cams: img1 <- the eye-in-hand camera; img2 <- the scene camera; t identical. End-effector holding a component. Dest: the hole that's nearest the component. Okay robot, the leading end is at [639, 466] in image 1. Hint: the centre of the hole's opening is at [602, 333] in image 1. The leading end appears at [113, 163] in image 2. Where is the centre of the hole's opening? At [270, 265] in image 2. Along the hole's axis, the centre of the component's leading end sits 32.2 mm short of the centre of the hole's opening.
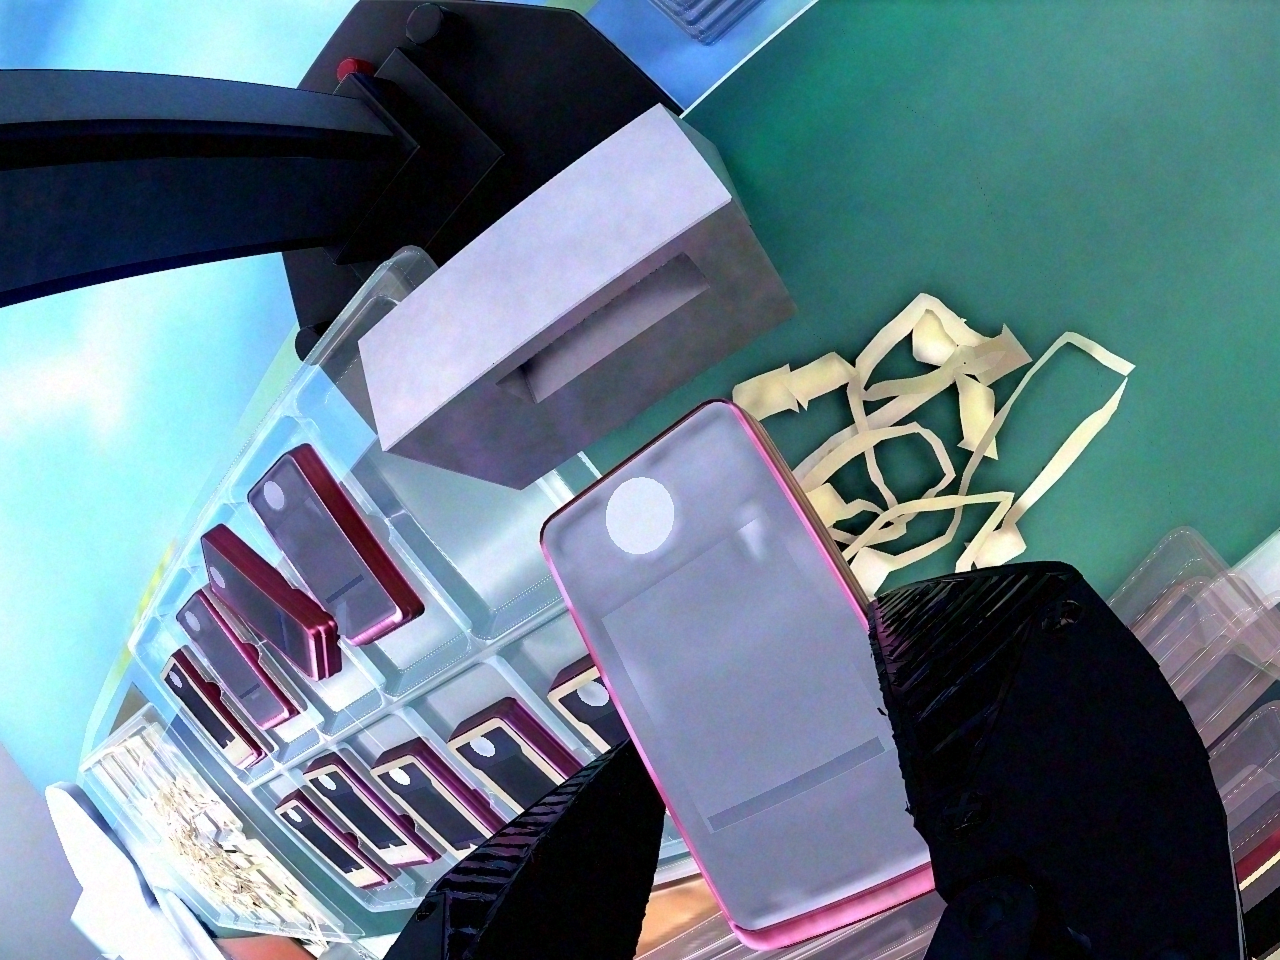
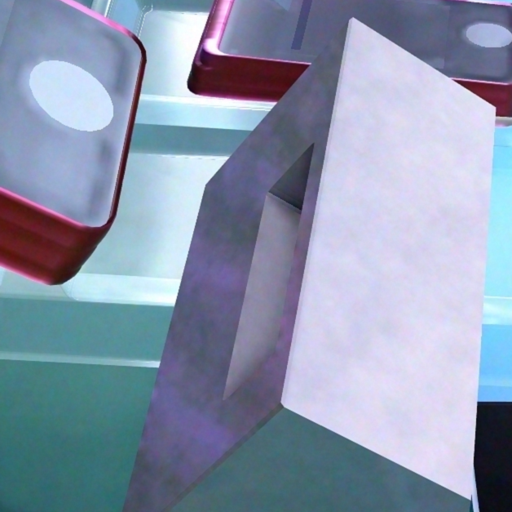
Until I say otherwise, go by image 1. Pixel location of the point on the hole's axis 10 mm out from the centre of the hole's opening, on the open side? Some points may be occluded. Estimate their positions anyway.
[618, 366]

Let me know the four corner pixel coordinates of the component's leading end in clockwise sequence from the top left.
[535, 523], [715, 389], [743, 410], [577, 529]

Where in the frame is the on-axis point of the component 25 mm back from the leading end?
[693, 567]

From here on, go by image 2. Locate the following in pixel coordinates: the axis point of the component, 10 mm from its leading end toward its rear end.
[60, 138]

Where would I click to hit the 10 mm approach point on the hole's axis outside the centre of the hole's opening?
[222, 239]

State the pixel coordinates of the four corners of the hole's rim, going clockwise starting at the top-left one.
[315, 140], [275, 352], [221, 403], [266, 192]

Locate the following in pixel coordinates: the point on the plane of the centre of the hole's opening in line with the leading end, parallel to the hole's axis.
[268, 248]

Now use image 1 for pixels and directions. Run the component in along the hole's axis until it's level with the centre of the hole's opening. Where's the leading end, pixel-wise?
[586, 351]

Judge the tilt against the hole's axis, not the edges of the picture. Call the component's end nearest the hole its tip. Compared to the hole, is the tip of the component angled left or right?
Left.

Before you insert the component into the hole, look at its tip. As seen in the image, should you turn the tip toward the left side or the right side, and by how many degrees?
The right side, 3.8 degrees

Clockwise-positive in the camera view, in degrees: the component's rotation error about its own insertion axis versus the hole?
-2.3°

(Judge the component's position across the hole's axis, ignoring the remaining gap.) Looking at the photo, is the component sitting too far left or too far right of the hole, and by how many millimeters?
Too far left, 5.2 mm

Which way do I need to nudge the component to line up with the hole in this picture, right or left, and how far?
Right, 5.2 mm

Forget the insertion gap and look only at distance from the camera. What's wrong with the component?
Too far from the camera.

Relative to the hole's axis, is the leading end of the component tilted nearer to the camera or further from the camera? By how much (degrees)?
0.3° further
